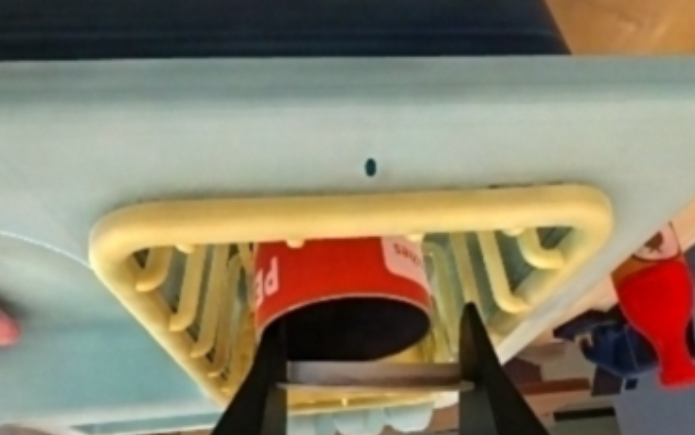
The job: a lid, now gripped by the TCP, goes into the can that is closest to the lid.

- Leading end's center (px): (374, 361)
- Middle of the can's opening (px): (346, 335)
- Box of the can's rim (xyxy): [260, 296, 430, 363]
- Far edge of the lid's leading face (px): (375, 362)
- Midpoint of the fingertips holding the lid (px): (376, 312)
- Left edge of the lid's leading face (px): (290, 361)
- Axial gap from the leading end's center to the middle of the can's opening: 10.5 mm
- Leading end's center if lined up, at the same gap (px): (349, 364)
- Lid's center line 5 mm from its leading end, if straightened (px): (376, 375)
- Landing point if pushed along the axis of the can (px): (371, 333)
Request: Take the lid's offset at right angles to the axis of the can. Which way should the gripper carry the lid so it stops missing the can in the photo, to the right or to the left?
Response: It should carry it to the left.
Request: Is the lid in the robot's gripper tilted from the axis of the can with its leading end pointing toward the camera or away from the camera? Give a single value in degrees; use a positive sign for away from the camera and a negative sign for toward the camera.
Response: -18
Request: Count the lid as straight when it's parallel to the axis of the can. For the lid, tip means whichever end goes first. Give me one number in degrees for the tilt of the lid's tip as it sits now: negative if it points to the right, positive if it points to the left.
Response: -7°
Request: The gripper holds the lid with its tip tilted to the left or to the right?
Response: The tip is tilted to the right.
